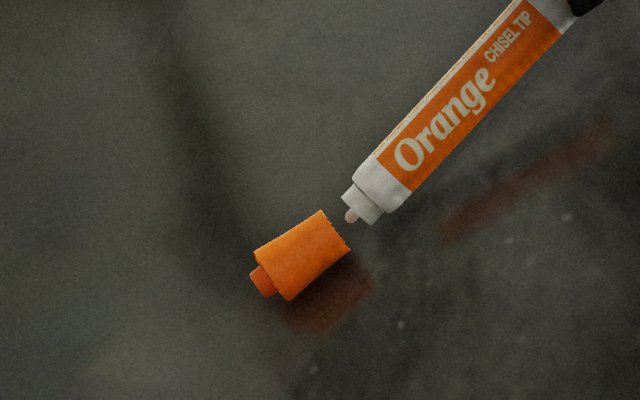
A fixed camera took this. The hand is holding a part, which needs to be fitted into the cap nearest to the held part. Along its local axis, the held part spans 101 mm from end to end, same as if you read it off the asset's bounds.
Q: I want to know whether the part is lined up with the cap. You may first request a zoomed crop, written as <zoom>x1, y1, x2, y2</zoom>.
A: <zoom>320, 70, 540, 290</zoom>
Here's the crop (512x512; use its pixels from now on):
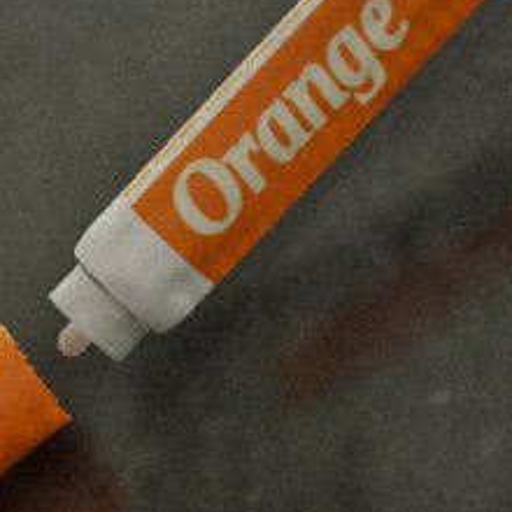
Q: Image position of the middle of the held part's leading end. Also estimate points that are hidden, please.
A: (62, 352)
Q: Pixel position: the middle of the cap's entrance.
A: (36, 372)
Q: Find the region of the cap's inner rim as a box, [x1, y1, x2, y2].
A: [5, 329, 66, 414]
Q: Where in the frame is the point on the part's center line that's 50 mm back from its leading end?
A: (330, 65)
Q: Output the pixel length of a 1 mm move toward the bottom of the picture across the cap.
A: 7.8
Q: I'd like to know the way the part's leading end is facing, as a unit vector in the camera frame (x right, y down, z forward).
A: [-0.68, 0.73, 0.09]
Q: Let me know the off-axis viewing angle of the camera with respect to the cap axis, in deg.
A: 89 degrees
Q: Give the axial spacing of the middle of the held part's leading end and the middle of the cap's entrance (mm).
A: 4 mm
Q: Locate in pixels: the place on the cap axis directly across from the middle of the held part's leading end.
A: (62, 352)
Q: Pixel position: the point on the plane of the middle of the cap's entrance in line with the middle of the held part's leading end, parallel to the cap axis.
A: (35, 371)
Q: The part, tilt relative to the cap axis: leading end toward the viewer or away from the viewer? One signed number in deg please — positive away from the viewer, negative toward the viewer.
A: 5
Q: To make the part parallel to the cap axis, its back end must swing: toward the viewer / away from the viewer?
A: Away
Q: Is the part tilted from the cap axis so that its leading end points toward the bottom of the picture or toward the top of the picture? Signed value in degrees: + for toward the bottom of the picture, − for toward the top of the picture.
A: 11
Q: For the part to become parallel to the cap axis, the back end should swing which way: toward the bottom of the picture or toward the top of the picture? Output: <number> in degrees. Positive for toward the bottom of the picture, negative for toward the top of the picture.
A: 11
